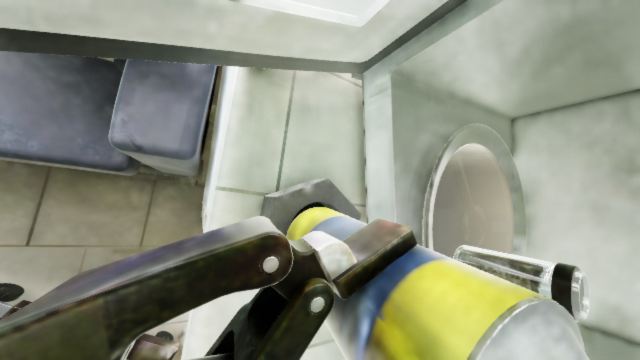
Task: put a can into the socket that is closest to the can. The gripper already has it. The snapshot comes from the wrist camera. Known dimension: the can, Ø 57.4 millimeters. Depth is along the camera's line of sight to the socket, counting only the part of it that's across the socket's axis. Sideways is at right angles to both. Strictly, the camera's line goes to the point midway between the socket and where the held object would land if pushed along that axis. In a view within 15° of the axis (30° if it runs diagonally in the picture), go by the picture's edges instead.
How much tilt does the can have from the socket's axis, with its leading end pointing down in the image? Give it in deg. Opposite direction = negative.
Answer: -8
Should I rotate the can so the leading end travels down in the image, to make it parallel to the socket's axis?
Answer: Yes
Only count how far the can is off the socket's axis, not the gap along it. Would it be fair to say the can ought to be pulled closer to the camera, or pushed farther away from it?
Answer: pushed
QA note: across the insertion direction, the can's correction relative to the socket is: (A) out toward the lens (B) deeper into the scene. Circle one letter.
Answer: B
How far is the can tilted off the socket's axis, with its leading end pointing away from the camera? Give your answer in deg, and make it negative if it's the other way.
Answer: 7
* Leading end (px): [317, 239]
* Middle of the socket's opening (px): [319, 235]
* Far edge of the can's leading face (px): [343, 249]
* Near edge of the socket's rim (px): [290, 224]
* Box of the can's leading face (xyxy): [285, 206, 346, 271]
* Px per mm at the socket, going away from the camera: 0.9
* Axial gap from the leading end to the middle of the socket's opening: 6.0 mm
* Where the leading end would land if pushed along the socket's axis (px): [314, 237]
